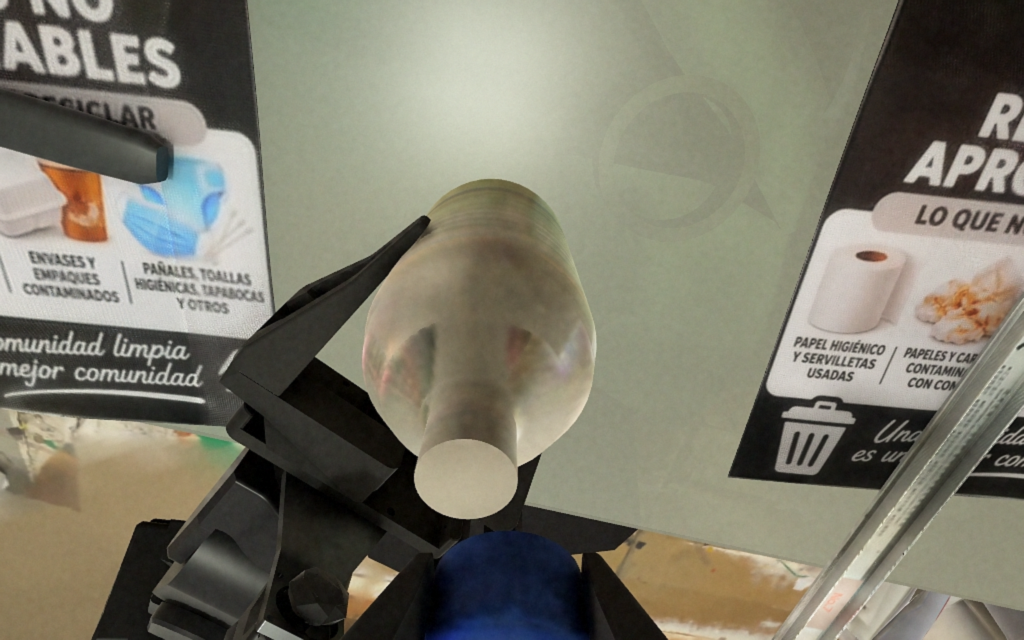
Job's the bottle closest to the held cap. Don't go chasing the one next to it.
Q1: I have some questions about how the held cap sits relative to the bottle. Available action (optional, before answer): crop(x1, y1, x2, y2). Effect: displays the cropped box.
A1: crop(330, 290, 680, 640)
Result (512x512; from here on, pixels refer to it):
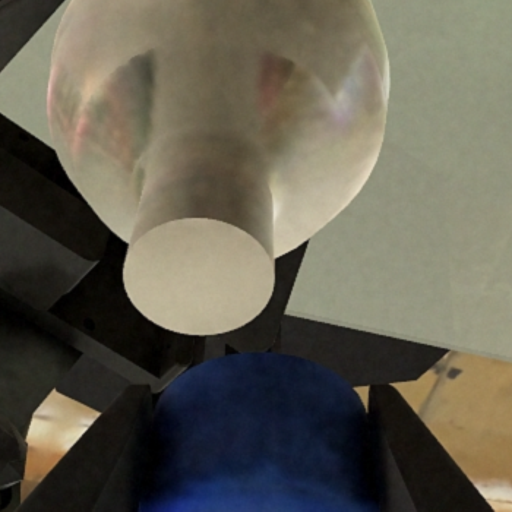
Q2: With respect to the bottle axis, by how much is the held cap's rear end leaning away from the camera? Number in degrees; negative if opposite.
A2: 2
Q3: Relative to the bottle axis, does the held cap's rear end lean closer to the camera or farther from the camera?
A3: Farther
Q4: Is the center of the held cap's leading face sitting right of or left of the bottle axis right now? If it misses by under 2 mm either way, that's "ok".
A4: Right
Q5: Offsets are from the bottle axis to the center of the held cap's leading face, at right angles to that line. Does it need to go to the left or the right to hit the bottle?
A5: left
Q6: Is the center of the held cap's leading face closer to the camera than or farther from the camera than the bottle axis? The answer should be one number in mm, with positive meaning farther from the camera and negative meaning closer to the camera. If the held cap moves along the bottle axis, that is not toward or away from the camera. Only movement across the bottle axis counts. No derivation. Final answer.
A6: 2.1
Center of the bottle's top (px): (198, 279)
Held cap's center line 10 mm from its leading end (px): (259, 503)
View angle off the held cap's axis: 54°
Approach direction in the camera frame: [0.00, -0.42, 0.91]
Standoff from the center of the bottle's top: 24.6 mm
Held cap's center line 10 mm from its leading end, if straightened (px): (259, 501)
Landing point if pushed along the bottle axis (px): (261, 292)
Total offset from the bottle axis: 10.4 mm
